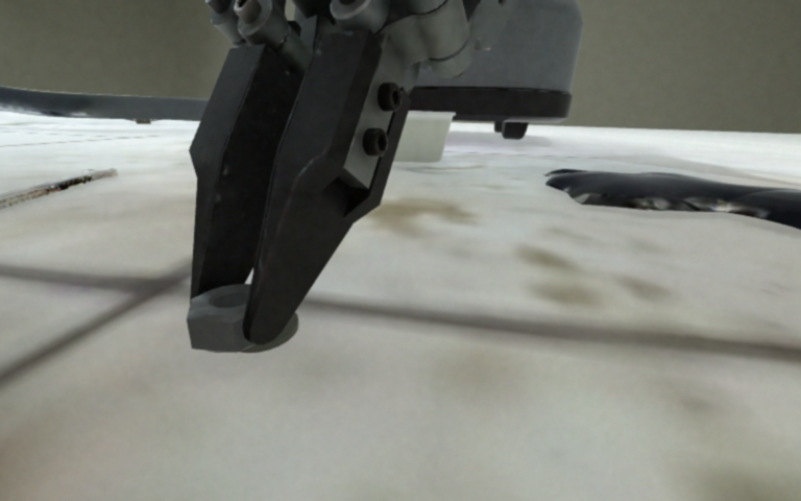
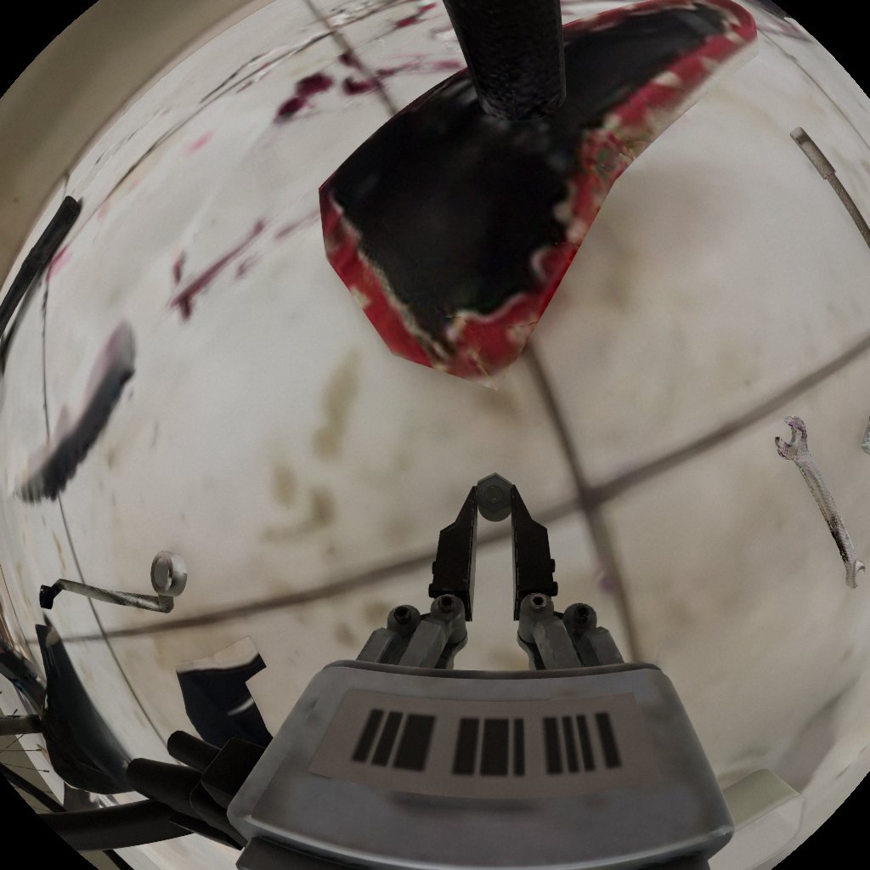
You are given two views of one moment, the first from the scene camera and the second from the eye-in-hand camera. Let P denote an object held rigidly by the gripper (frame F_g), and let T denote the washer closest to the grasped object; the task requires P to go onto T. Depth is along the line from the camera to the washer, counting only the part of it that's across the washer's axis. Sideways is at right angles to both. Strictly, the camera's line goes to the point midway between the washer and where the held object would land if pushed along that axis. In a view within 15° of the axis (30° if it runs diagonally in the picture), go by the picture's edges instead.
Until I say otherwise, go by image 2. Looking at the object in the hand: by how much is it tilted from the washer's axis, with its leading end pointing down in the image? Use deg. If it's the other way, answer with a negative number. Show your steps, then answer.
Leading end at (494, 491)
10 mm back along its center line: (494, 496)
If it were straight, that would be at (493, 494)
The difference has a component of 1.6 px down in the image
At about 2.37 px/mm, that's 1.6 / 2.37 = 0.7 mm
Its rear end leans asin(0.7 / 10) = 4° that way, so its leading end points up in the image
Answer: -4

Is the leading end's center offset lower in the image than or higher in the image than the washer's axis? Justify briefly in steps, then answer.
Leading end at (494, 491), washer at (495, 504)
Gap along the axis ≈ 1.3 mm
Pushed straight on, it lands at (494, 490)
Its miss has a component of 13.9 px up in the image
Scale that way ≈ 2.2 px/mm
Offset = 13.9 / 2.2 = 6.3 mm
Answer: Higher

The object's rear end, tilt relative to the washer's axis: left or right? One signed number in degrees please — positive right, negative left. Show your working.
Leading end at (494, 491)
10 mm back along its center line: (494, 496)
If it were straight, that would be at (493, 494)
The difference has a component of 0.7 px right
At about 2.39 px/mm, that's 0.7 / 2.39 = 0.3 mm
Its rear end leans asin(0.3 / 10) = 2° that way, so its leading end points left
Answer: 2
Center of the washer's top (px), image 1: (261, 322)
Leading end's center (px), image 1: (236, 332)
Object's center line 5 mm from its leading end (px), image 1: (233, 311)
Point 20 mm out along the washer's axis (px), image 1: (248, 239)
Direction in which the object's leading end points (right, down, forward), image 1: [-0.04, 0.95, 0.31]
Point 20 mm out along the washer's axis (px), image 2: (493, 513)
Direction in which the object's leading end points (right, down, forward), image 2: [0.16, -0.06, 0.99]
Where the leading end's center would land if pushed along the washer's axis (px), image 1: (237, 338)

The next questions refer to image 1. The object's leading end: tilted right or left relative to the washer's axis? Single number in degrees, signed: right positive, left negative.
-2
